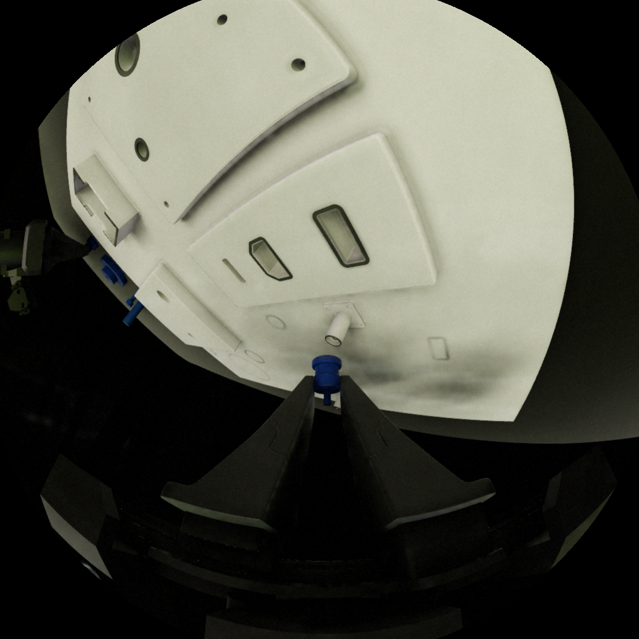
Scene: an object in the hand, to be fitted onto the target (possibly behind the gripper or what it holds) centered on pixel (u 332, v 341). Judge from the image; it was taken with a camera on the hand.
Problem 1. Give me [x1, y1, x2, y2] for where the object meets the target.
[250, 310, 370, 430]
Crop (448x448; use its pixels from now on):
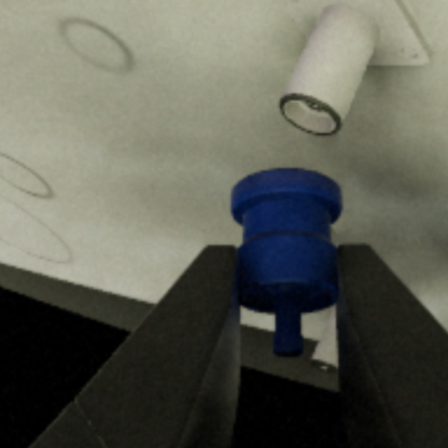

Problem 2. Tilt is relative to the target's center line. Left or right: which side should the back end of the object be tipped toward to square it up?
Left

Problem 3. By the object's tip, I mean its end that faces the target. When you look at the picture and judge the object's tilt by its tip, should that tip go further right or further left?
The tip should go further right.
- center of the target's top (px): (308, 117)

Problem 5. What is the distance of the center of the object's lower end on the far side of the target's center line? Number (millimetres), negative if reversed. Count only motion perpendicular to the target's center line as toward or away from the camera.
8.5

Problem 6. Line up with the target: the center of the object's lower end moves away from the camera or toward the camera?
toward
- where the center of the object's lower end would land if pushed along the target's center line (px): (305, 148)

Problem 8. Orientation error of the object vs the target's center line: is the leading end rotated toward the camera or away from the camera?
away

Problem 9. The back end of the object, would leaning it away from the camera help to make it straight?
Yes
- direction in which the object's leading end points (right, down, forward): [0.00, -0.81, 0.59]
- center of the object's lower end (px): (286, 191)
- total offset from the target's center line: 8.6 mm
